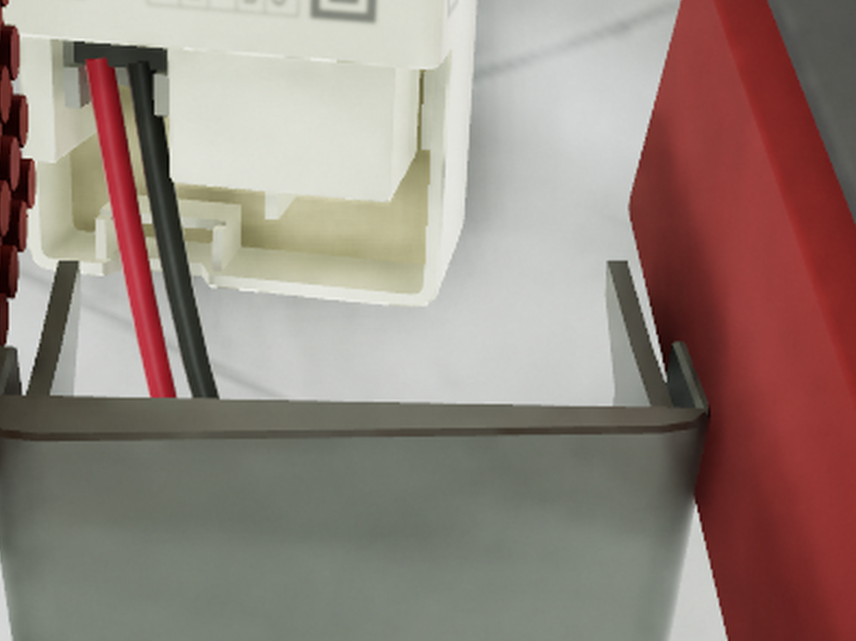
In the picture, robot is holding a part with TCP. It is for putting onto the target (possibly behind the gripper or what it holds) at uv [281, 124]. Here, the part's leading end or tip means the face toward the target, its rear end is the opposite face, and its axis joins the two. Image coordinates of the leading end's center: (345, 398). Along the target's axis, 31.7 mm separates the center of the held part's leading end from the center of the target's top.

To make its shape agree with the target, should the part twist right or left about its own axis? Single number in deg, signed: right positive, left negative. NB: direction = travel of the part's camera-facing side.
-1

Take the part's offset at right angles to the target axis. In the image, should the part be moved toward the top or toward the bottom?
Top

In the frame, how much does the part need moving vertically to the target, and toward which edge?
10 mm, toward the top edge

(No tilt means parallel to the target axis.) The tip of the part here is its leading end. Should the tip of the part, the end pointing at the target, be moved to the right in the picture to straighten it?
Yes

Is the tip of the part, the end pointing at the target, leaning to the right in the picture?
No

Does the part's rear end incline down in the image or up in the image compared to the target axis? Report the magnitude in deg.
down, 12°

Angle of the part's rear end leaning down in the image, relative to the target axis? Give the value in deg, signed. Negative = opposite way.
12

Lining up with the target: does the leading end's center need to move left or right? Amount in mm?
left, 12 mm

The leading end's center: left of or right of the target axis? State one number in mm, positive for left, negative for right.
-12

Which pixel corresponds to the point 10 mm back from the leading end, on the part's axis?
(349, 499)

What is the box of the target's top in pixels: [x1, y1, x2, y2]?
[166, 42, 397, 204]

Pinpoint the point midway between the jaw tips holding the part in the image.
(351, 82)

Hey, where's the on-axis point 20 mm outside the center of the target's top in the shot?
(214, 194)

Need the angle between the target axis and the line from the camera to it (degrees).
21°

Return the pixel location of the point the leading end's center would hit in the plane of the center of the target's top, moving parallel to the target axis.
(418, 240)
